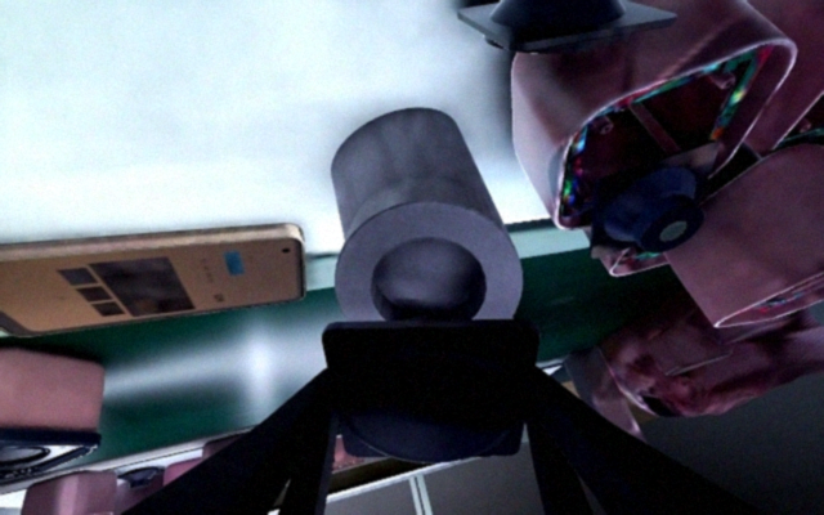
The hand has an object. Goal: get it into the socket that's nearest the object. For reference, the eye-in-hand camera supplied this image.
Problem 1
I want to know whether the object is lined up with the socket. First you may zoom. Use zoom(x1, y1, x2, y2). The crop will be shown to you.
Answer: zoom(280, 210, 560, 490)
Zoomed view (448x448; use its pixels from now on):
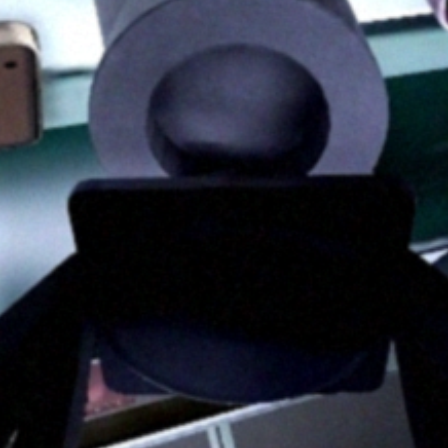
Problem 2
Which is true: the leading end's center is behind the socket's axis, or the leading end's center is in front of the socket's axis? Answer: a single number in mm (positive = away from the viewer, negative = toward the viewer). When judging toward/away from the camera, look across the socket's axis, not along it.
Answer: 2.8
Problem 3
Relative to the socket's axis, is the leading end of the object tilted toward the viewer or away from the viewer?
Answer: toward
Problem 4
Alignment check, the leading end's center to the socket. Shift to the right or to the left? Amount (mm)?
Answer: right, 0.1 mm
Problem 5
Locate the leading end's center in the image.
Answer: (239,219)
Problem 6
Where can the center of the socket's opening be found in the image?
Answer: (237,127)
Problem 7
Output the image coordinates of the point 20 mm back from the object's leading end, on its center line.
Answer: (241,304)
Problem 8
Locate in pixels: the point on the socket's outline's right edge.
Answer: (331,125)
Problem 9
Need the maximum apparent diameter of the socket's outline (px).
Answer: 186 px
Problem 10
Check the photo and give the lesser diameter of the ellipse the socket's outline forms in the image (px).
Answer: 158 px
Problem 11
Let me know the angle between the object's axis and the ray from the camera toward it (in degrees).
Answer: 45 deg
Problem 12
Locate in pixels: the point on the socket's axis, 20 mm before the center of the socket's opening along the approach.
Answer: (238,179)
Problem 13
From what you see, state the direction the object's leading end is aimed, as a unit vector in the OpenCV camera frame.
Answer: [0.02, -0.53, 0.85]
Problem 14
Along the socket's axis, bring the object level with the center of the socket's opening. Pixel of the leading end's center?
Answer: (237,137)
